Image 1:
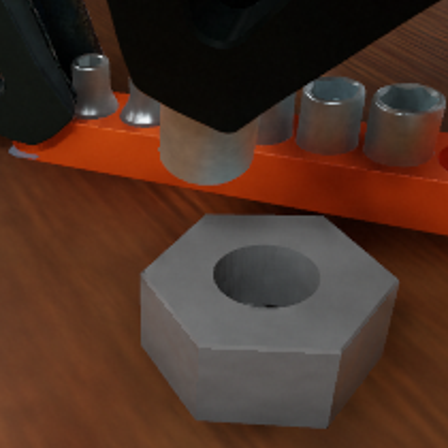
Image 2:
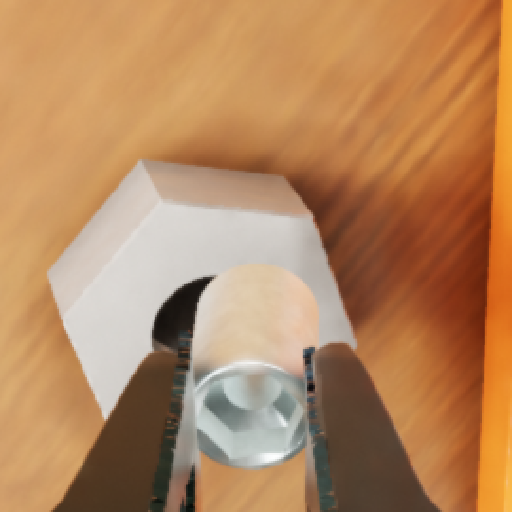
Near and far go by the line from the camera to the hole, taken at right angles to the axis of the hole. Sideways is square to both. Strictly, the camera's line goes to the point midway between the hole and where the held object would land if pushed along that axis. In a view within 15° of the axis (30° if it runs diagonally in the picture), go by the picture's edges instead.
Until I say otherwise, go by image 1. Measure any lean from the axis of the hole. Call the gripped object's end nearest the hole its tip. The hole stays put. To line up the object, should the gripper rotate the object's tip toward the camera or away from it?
Rotate the tip 16° toward the camera.
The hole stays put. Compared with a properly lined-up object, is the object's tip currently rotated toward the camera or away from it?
The tip is rotated 16° away from the camera.
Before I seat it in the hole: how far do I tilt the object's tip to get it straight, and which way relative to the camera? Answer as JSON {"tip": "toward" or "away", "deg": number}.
{"tip": "toward", "deg": 16}
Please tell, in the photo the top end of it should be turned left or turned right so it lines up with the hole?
left
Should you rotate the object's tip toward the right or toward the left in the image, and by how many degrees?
Toward the right, 4°
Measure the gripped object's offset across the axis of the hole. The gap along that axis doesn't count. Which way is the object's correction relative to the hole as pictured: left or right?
Right
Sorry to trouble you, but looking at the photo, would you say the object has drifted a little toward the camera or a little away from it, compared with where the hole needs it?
away
